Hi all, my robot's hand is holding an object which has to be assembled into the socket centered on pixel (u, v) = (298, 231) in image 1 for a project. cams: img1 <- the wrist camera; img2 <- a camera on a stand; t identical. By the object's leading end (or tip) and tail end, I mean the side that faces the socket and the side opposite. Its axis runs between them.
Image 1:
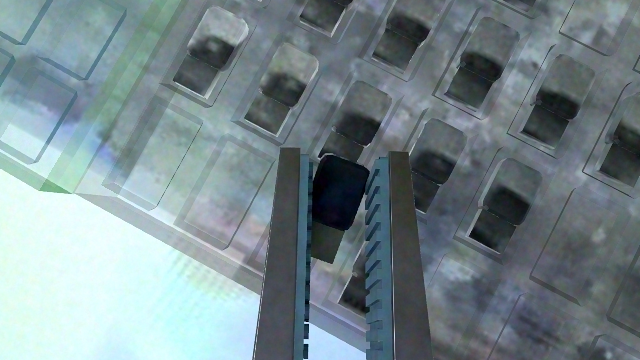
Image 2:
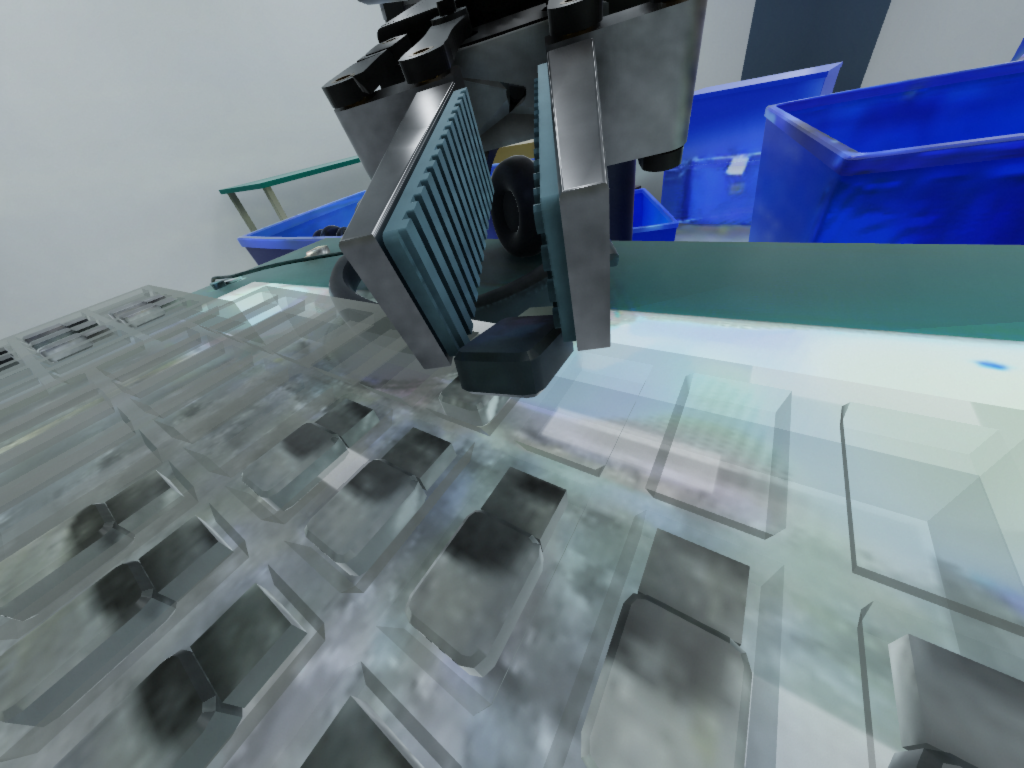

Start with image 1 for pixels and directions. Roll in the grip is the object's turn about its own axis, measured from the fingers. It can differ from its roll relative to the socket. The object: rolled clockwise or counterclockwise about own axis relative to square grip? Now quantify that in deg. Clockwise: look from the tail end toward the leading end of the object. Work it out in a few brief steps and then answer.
Across its leading end, its midline runs from [306, 197] to [353, 213]
Square in the fingers, that would run from [304, 204] to [354, 206]
So it's rolled about 18° clockwise
=> clockwise, 18 degrees

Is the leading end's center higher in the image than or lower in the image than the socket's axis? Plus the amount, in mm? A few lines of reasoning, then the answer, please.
Leading end at [329, 205], socket at [298, 231]
Gap along the axis ≈ 18.3 mm
Pushed straight in, it lands at [329, 207]
Its miss has a component of 24.1 px up in the image
Scale that way ≈ 3.1 px/mm
Offset = 24.1 / 3.1 = 7.8 mm
=> higher, 7.8 mm

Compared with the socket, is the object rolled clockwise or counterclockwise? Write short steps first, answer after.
Across its leading end, its midline runs from [306, 197] to [353, 213]
Matched to the socket, that would run from [307, 193] to [351, 216]
So it's rolled about 8° counterclockwise
=> counterclockwise

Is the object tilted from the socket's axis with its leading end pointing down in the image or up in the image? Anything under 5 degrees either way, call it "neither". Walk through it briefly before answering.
Leading end at [329, 205]
10 mm back along its center line: [330, 212]
If it were straight, that would be at [329, 204]
The difference has a component of 8.3 px down in the image
At about 3.73 px/mm, that's 8.3 / 3.73 = 2.2 mm
Its tail end leans asin(2.2 / 10) = 13° that way, so its leading end points up in the image
=> up

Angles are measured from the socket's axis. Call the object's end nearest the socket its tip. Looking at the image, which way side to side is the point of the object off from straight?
Left

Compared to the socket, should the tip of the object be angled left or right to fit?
Right.
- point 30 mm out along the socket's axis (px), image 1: [290, 233]
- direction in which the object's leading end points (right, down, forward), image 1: [-0.01, -0.15, 0.99]
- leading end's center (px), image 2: [533, 359]
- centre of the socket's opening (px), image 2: [588, 399]
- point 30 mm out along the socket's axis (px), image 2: [583, 273]
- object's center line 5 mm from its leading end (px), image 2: [528, 333]
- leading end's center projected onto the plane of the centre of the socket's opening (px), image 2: [544, 427]
